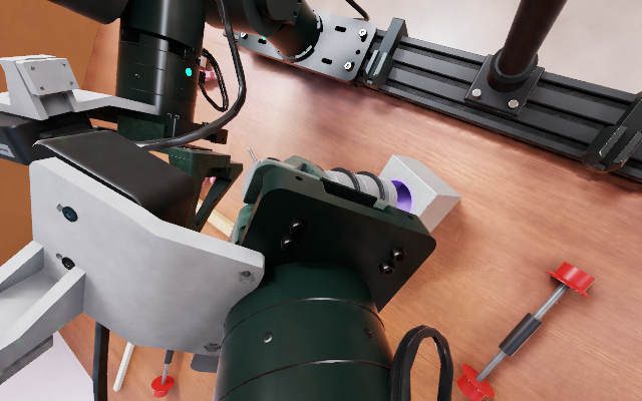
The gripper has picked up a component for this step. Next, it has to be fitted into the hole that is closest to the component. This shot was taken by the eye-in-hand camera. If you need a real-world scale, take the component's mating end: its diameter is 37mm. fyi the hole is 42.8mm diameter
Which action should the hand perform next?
Swing the component's back end 8° farther from the camera, pivoting on its leading end. Shift the component 4.0 mm down in the image. Then slide it straight in.
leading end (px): [379, 197]
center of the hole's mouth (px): [392, 202]
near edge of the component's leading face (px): [397, 198]
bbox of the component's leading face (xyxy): [363, 177, 397, 216]
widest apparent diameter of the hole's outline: 44 px
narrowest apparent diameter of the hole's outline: 35 px
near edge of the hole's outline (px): [411, 203]
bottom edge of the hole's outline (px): [391, 224]
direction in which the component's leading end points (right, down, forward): [0.71, 0.01, 0.70]
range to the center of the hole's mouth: 27.6 cm
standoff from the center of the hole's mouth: 18.1 mm
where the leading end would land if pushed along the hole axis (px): [392, 198]
